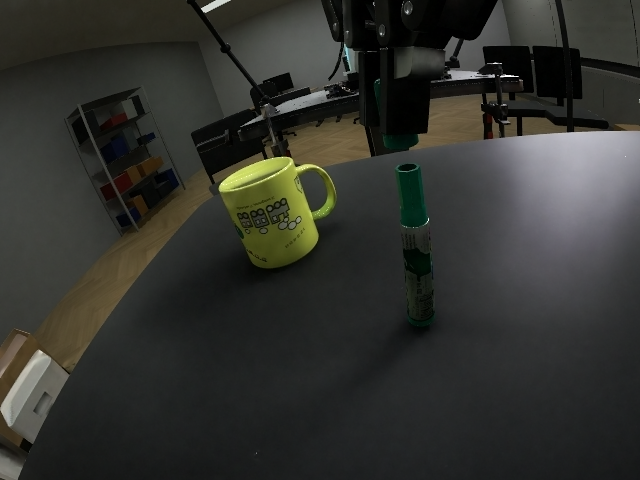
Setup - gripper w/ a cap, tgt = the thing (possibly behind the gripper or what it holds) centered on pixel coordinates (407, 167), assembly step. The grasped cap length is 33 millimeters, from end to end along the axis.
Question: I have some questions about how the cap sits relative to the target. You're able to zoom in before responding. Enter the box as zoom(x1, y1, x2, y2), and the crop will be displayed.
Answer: zoom(350, 100, 450, 200)
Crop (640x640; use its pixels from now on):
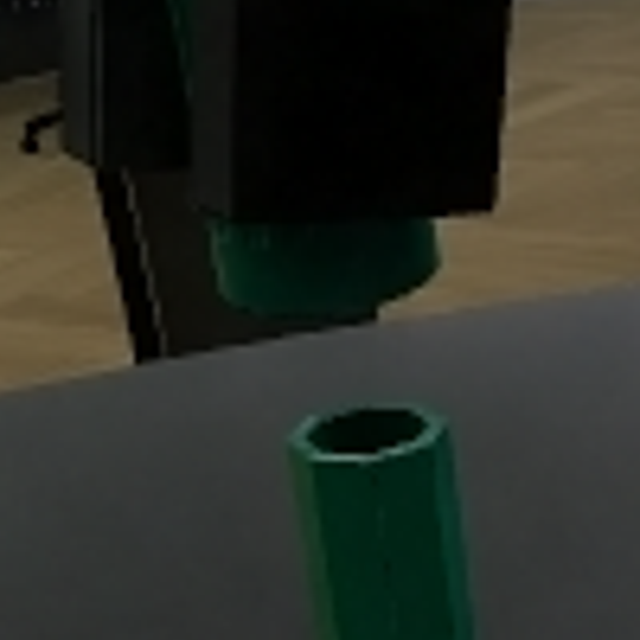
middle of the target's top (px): (367, 430)
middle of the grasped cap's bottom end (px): (328, 274)
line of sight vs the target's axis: 69 deg
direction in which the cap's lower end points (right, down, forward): [0.29, 0.75, 0.59]
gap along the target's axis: 12.7 mm
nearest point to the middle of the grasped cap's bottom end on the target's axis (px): (342, 277)
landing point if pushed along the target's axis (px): (353, 426)
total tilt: 5 deg
